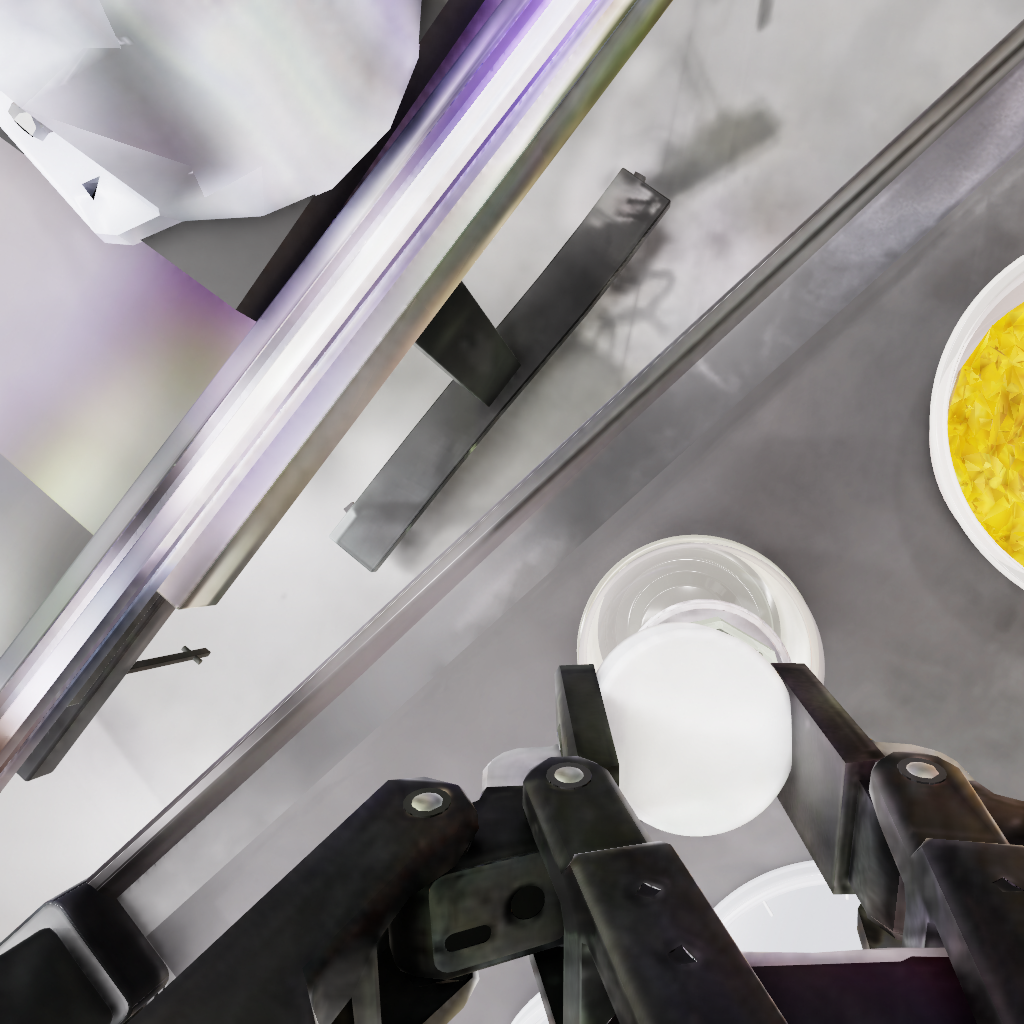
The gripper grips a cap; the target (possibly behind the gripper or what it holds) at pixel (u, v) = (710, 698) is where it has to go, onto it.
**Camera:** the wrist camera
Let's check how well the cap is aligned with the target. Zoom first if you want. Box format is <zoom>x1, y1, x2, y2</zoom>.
<zoom>480, 530, 840, 890</zoom>
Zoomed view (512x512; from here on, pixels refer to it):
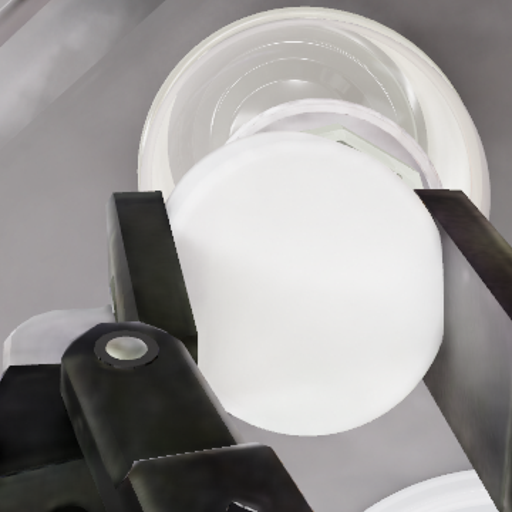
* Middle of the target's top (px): (327, 239)
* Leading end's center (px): (285, 267)
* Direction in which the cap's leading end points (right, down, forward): [0.01, 0.08, 1.00]
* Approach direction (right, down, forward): [0.16, 0.04, 0.99]

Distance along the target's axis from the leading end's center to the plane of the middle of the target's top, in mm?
Unclear when looking along the axis: roughly 0 to 18 mm. A look from the side would settle it.
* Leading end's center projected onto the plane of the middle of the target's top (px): (283, 258)

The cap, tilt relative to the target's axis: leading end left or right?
Left

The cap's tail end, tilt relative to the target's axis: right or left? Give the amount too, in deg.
Right, 8.2°

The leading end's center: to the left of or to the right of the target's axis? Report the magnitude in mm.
Left, 5.7 mm

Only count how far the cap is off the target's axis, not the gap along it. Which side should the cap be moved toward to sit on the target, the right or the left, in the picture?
right

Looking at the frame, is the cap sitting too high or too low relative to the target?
Too low

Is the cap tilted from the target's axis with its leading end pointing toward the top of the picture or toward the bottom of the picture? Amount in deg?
Down, 2.0°

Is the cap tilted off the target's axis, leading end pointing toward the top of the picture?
No
